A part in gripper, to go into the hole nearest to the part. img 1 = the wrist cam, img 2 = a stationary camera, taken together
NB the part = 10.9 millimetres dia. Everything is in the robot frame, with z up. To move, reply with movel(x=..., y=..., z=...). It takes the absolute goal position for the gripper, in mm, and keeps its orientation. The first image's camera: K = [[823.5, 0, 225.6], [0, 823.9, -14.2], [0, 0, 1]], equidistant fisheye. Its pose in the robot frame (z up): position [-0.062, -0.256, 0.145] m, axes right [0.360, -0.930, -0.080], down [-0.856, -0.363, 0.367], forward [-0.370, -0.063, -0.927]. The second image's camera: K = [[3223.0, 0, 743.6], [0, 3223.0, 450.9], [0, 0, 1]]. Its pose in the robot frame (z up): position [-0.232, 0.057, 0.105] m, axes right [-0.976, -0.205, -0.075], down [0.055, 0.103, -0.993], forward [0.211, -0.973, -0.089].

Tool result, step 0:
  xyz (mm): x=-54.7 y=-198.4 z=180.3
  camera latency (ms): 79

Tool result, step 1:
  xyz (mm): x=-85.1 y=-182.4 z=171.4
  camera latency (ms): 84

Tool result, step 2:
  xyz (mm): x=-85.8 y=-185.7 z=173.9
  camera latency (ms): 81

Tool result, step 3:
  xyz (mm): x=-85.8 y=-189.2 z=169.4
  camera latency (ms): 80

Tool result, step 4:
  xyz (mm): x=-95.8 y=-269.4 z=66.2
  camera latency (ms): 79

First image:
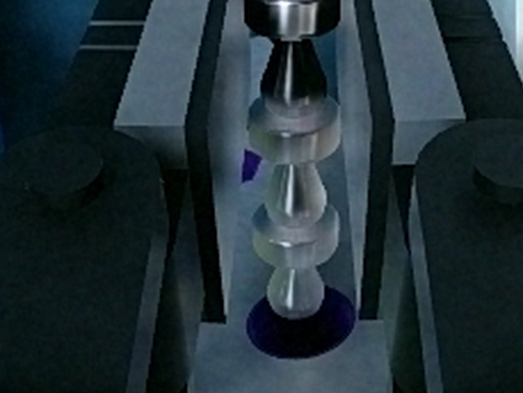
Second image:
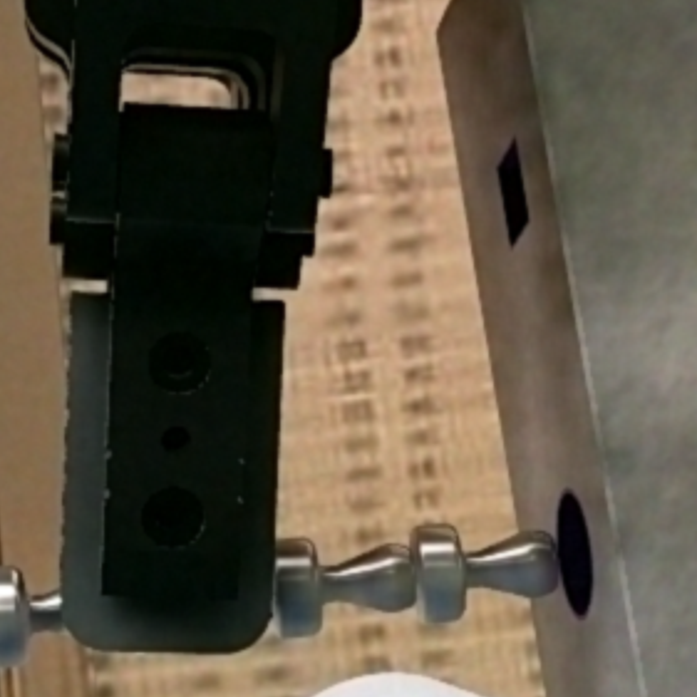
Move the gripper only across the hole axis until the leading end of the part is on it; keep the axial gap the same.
movel(x=-95.6, y=-269.7, z=66.7)
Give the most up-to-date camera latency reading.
79 ms
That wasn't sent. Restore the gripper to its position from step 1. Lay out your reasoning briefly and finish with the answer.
Now at x=-95.8 y=-269.4 z=66.2
Move by x=10.7 y=87.0 z=105.2
x: -95.8 + 10.7 = -85.1
y: -269.4 + 87.0 = -182.4
z: 66.2 + 105.2 = 171.4
So: movel(x=-85.1, y=-182.4, z=171.4)
